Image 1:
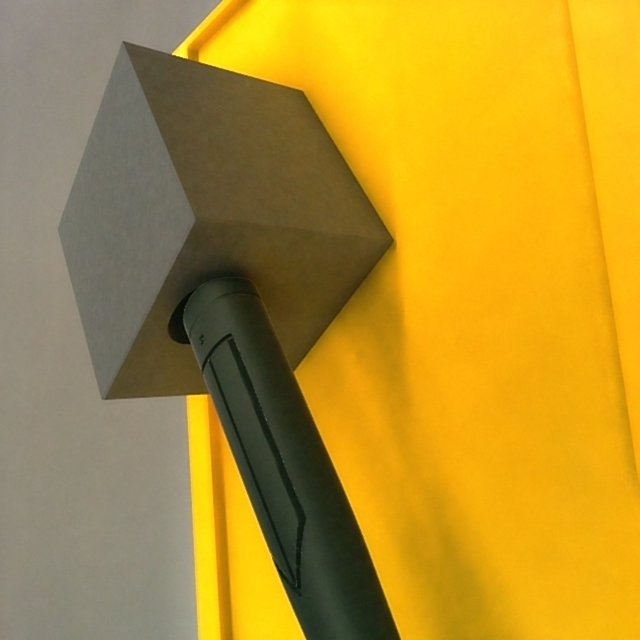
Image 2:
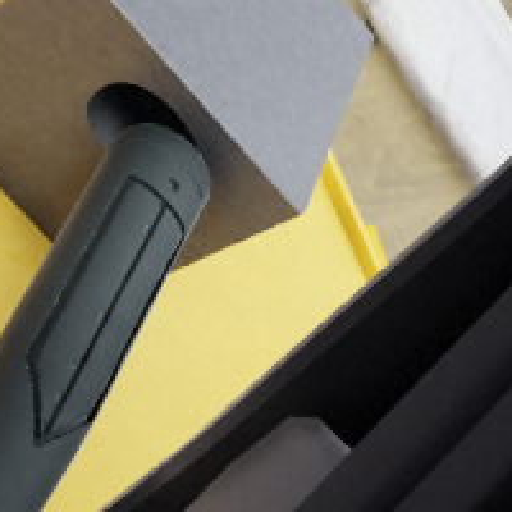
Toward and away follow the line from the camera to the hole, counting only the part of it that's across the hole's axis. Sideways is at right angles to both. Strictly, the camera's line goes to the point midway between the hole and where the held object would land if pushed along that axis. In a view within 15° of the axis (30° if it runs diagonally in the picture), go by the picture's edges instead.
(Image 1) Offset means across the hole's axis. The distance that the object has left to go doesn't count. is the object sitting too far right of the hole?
yes

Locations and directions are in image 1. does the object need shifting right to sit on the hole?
no

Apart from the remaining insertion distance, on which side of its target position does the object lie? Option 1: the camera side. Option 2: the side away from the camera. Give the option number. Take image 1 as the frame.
1

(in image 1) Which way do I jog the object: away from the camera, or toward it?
away

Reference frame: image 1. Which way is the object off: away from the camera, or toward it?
toward
